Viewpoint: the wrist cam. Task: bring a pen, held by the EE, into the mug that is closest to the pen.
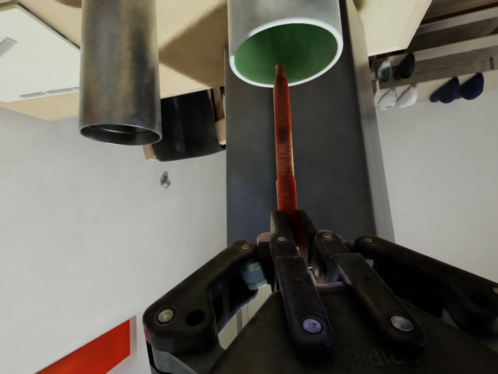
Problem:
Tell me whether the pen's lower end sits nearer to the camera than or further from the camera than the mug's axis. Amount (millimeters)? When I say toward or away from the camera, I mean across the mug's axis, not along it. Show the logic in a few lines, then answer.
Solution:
Leading end at (279, 66), mug at (284, 61)
Gap along the axis ≈ 1.2 mm
Pushed straight in, it lands at (279, 64)
Its miss has a component of 2.8 px further from the camera
Scale that way ≈ 0.72 px/mm
Offset = 2.8 / 0.72 = 3.9 mm
=> Further, 3.9 mm
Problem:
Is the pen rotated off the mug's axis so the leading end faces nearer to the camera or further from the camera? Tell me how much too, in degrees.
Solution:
Further, 8°
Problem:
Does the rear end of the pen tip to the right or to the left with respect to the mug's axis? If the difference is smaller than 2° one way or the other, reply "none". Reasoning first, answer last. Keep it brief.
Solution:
Leading end at (279, 66)
50 mm back along its center line: (282, 124)
If it were straight, that would be at (283, 128)
The difference has a component of 0.7 px to the left
At about 1.34 px/mm, that's 0.7 / 1.34 = 0.5 mm
Its rear end leans asin(0.5 / 50) = 1° that way, so its leading end points to the right
=> none
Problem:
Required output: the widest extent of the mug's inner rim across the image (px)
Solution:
105 px
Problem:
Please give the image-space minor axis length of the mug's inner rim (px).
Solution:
60 px
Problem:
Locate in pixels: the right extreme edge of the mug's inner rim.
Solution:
(337, 53)
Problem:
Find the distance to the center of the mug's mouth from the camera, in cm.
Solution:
21.7 cm
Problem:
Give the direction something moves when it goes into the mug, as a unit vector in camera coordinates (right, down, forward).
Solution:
[-0.05, -1.00, 0.08]
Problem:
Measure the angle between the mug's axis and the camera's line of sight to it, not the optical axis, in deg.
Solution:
59°
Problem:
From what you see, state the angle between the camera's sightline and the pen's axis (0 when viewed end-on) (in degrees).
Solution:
52°
